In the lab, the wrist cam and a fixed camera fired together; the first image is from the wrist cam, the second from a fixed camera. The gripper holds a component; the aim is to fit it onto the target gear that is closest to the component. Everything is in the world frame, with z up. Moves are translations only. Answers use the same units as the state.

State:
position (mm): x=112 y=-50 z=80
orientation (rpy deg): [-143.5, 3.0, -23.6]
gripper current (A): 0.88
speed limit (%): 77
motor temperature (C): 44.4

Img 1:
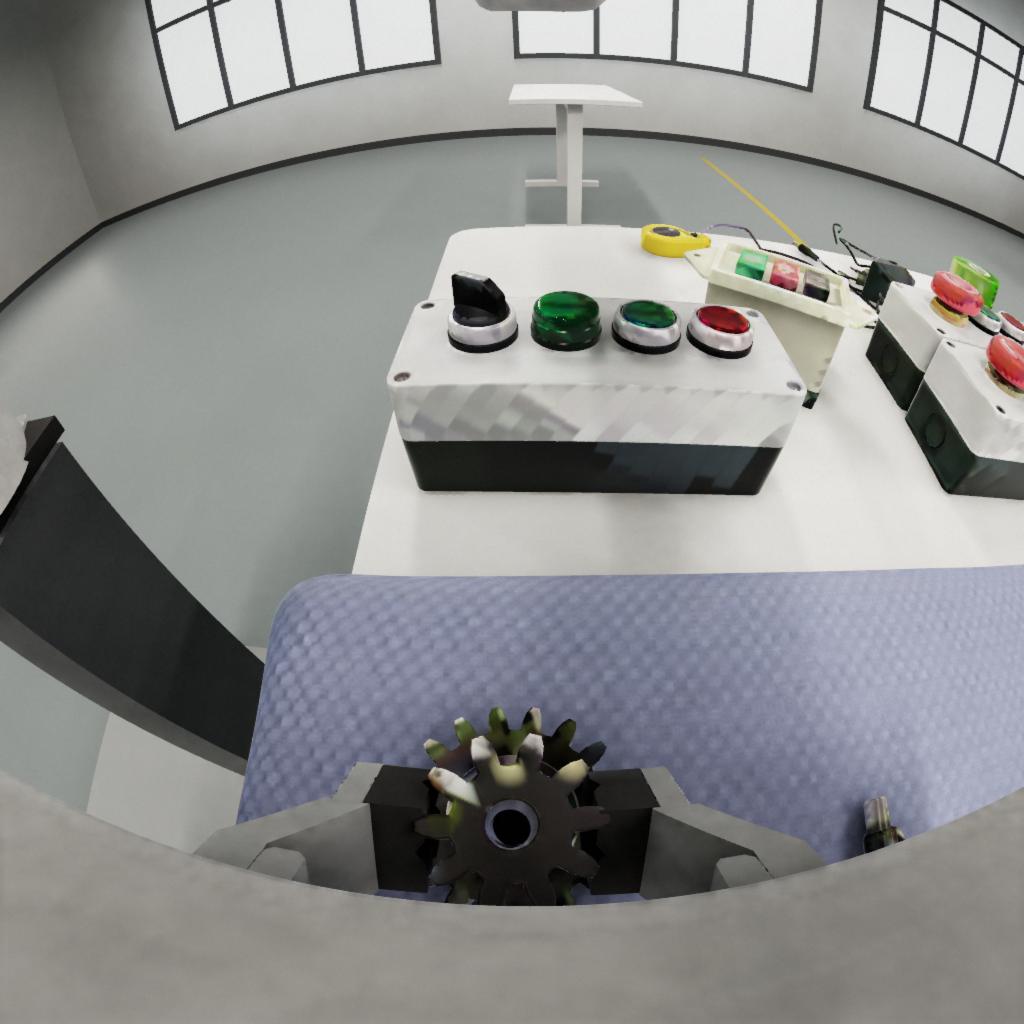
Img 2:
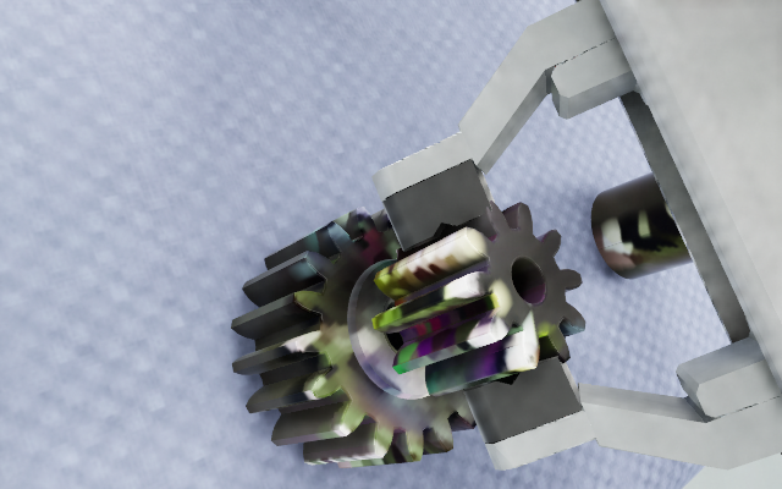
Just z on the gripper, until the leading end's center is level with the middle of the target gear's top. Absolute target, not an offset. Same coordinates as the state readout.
x=112 y=-50 z=77
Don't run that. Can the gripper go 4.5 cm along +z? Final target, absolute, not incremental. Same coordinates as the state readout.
x=112 y=-50 z=125
